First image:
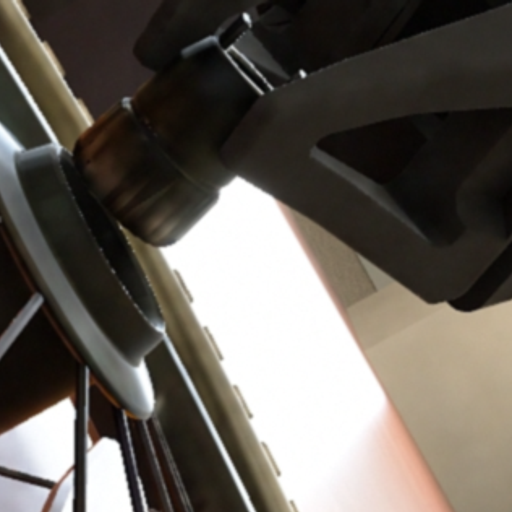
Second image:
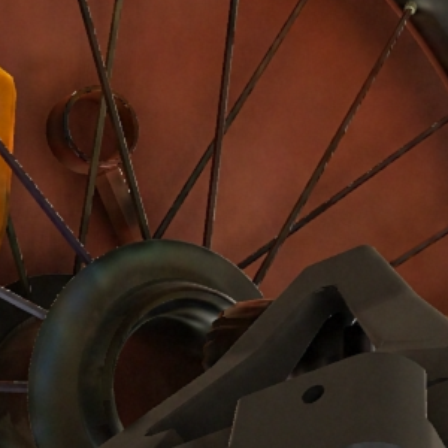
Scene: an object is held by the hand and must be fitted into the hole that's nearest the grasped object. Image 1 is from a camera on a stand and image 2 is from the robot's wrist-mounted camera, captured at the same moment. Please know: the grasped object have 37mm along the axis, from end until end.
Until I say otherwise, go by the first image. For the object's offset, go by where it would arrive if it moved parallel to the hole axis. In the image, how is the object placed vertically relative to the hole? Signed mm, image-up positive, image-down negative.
+5 mm

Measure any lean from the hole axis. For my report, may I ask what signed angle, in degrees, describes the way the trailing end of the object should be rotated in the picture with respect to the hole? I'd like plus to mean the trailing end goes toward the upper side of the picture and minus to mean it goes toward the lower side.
-13.9°

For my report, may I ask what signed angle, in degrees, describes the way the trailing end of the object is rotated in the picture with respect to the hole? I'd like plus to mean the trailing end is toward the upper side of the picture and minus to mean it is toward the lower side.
+13.9°

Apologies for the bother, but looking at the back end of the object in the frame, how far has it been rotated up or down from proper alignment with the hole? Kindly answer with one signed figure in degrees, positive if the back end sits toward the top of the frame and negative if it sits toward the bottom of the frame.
+13.9°

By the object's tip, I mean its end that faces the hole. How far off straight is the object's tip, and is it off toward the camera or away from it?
7.7°, away from the camera

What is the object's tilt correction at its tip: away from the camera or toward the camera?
The tip needs 7.7° toward the camera.

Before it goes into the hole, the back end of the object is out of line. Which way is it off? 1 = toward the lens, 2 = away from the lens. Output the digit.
1

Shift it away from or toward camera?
Away
